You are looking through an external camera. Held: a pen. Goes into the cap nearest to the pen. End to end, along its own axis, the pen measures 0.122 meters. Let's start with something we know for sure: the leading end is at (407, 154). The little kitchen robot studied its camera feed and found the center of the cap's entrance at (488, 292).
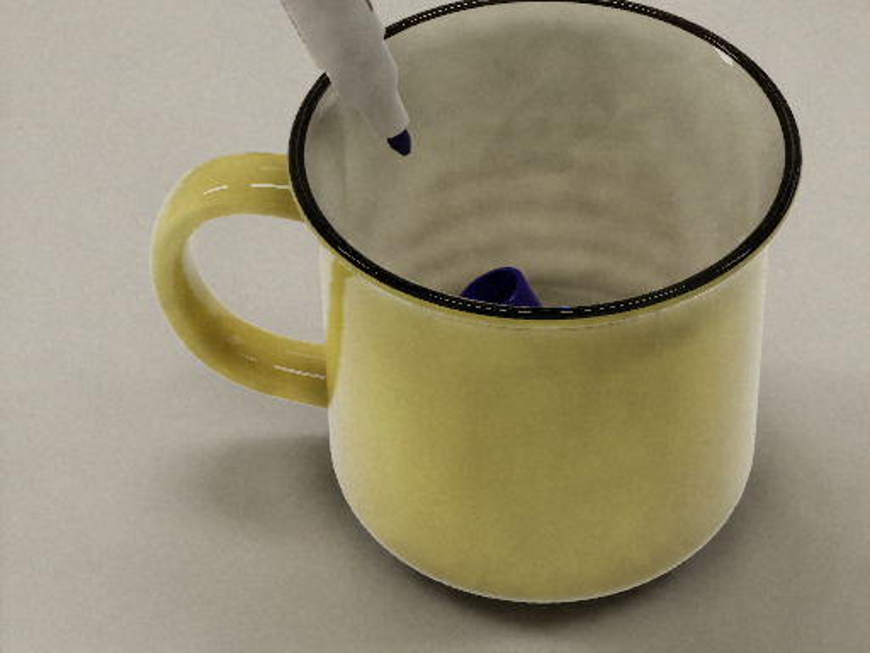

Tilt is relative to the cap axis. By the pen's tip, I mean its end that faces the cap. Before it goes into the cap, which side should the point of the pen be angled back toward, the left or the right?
It should be angled back toward the right.
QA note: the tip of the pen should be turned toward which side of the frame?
Right
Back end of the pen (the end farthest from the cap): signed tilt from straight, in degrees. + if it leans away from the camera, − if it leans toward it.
-8°
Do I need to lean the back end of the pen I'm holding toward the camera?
No.
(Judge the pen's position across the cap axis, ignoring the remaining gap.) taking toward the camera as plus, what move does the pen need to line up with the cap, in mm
+3 mm
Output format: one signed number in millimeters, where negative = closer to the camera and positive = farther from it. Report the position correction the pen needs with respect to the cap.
-3
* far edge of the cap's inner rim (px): (479, 279)
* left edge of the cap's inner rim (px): (461, 311)
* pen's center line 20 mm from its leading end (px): (366, 77)
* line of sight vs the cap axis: 60°
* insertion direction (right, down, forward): [0.49, 0.71, 0.50]
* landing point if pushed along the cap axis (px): (491, 282)
